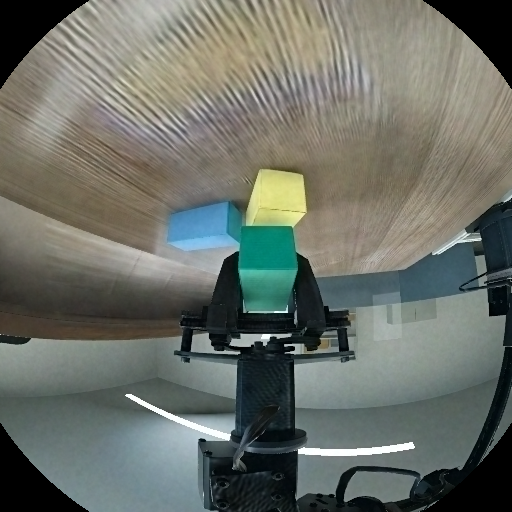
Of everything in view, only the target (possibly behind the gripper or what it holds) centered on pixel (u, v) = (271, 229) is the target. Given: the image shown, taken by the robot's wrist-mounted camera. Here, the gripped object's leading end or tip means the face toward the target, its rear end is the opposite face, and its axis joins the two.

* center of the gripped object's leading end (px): (266, 255)
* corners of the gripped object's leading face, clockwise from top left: (240, 224), (293, 225), (283, 277), (246, 277)
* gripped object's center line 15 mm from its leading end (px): (266, 275)
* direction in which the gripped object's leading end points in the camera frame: [0.02, -0.82, 0.57]
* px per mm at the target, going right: 1.5
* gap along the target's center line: 17.9 mm
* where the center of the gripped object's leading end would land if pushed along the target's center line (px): (265, 230)
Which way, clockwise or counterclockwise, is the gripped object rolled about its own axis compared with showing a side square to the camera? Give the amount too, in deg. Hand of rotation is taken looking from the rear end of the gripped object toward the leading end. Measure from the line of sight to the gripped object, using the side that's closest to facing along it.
1 degree clockwise
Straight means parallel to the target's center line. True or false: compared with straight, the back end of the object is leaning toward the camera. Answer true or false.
true
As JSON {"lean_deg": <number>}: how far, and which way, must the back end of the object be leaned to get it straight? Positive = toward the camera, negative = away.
{"lean_deg": -20}
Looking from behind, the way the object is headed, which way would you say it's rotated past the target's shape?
Counterclockwise.
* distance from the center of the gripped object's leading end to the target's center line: 4.2 mm
